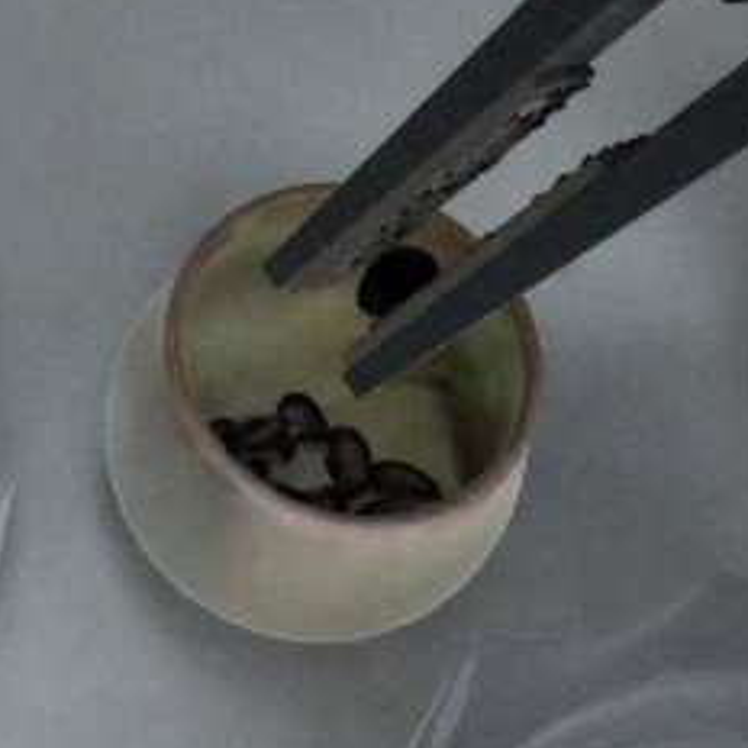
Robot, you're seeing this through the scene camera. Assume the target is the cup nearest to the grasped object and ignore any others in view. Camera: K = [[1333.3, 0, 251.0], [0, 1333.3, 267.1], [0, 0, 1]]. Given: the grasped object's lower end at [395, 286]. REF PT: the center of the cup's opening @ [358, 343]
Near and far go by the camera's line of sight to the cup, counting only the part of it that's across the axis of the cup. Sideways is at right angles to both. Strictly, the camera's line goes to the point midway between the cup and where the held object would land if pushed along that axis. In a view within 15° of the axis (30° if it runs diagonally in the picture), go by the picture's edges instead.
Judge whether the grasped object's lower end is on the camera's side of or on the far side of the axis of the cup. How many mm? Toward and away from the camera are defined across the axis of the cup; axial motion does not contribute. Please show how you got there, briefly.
Bottom at [395, 286], cup at [358, 343]
Gap along the axis ≈ 25.7 mm
Pushed straight in, it lands at [357, 357]
Its miss has a component of 11.8 px towards the camera
Scale that way ≈ 5.23 px/mm
Offset = 11.8 / 5.23 = 2.3 mm
Answer: camera's side, 2.3 mm

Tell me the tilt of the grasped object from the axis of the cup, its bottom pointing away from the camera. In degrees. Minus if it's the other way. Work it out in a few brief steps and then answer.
If it were straight, the grasped object would be seen about 31° from end-on
It's seen about 27° from end-on
Its top leans 31 - 27 = 4° towards the camera, so its bottom points away from the camera
Answer: 4

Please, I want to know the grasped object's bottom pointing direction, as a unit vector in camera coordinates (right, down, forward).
[-0.16, 0.38, 0.91]

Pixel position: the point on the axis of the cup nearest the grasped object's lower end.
[395, 272]
